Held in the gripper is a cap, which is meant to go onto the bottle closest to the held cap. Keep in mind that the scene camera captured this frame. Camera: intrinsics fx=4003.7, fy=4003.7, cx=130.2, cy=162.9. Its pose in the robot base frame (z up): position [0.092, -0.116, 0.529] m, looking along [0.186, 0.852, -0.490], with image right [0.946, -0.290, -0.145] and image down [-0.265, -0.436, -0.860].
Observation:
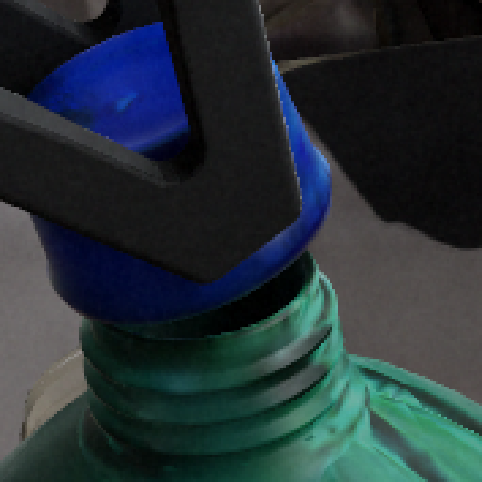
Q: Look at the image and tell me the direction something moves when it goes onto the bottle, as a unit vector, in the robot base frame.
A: [0.00, 0.00, -1.00]
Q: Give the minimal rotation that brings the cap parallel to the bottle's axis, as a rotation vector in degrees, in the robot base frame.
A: [2, 12, 0]
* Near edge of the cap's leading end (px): (207, 314)
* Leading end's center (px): (193, 234)
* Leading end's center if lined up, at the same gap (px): (194, 236)
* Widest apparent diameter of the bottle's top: 234 px
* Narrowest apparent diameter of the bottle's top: 121 px
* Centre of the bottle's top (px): (201, 280)
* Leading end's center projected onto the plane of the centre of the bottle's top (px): (200, 278)
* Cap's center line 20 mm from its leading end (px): (134, 95)
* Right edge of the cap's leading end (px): (334, 185)
